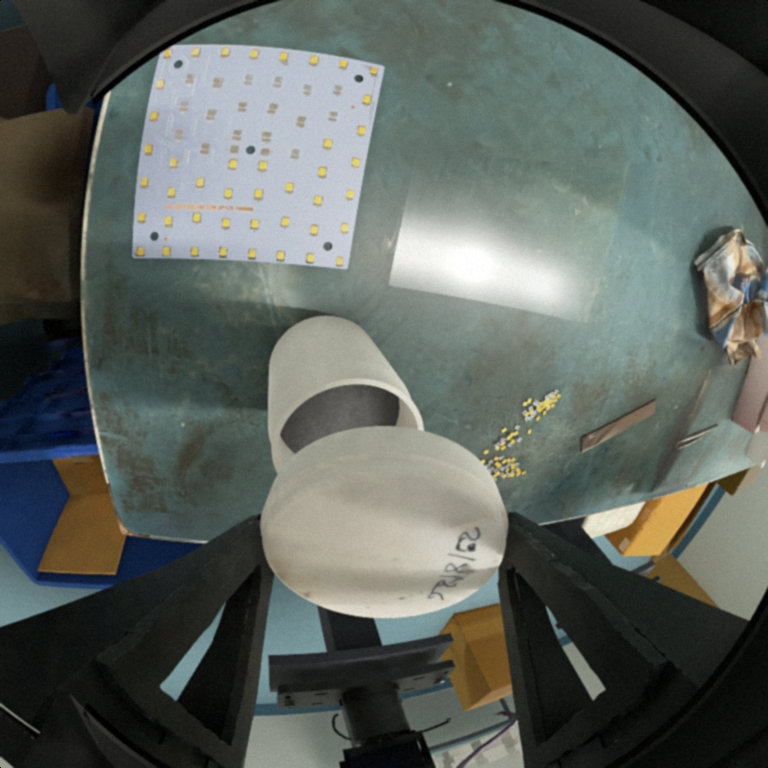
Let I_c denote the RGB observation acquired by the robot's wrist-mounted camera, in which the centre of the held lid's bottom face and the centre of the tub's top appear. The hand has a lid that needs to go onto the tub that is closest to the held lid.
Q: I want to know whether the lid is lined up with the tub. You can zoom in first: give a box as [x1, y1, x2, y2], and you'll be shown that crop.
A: [210, 300, 570, 660]
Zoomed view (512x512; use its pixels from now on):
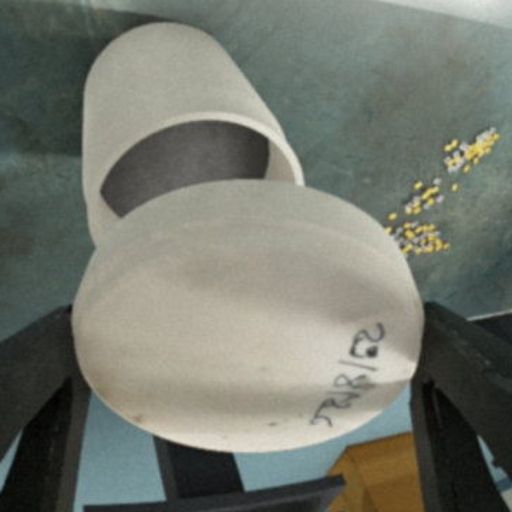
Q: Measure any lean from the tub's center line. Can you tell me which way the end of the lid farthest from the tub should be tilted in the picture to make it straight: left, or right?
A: Right
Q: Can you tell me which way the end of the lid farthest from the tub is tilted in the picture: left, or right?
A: Left
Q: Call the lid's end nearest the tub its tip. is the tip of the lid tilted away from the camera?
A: yes
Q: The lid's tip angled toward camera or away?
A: away
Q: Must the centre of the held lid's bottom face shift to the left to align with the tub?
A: Yes
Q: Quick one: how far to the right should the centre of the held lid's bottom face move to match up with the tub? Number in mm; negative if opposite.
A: -3
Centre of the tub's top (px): [199, 212]
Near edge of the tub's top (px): [166, 117]
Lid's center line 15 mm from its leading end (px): [247, 374]
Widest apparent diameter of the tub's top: 219 px
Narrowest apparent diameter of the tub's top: 173 px
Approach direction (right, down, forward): [-0.27, -0.44, 0.85]
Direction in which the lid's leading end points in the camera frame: [0.01, -0.46, 0.89]
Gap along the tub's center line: 34 mm
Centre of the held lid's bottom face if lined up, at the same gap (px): [234, 314]
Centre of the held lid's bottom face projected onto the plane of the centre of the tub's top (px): [210, 210]
